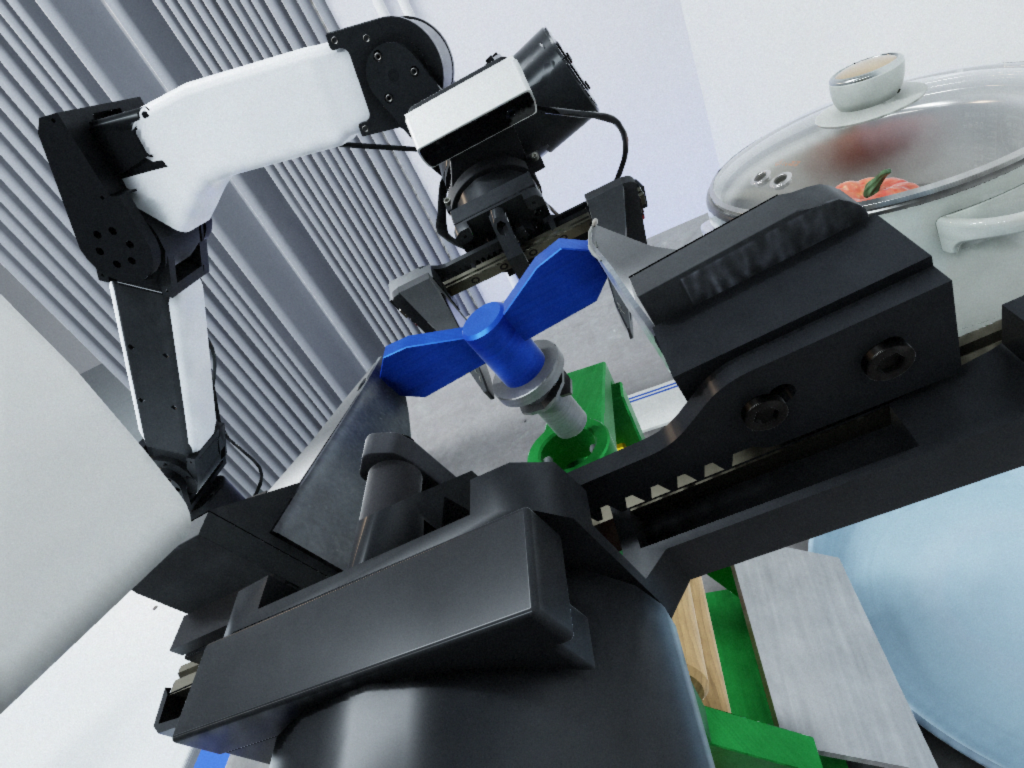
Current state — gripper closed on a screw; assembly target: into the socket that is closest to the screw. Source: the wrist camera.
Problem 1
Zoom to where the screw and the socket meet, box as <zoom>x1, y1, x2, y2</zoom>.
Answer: <zoom>470, 300, 720, 550</zoom>
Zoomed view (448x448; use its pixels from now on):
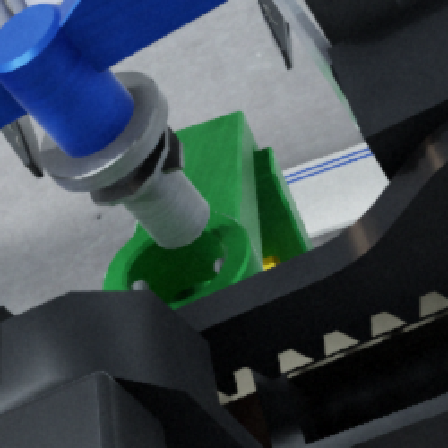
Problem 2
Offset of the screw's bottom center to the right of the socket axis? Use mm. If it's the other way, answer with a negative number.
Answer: 5
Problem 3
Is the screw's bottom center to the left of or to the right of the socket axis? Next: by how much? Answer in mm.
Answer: 5 mm right
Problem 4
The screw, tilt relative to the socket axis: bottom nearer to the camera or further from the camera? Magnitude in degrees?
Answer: 5 degrees further
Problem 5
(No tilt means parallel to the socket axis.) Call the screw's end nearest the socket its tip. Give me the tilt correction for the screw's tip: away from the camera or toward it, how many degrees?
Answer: Toward the camera, 5°
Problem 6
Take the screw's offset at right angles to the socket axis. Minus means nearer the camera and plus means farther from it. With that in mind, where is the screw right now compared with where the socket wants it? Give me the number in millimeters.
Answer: +1 mm
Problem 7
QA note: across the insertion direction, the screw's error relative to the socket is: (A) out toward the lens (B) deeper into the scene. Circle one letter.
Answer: B
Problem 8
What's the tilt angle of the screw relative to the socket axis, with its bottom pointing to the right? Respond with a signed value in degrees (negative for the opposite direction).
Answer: 11
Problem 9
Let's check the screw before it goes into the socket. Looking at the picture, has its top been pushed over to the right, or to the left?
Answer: Left
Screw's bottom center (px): [185, 226]
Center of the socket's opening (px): [173, 263]
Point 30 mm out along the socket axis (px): [109, 141]
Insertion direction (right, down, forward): [0.42, 0.76, 0.49]
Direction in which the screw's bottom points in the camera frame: [0.56, 0.62, 0.55]
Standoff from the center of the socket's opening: 5 mm
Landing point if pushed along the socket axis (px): [195, 247]
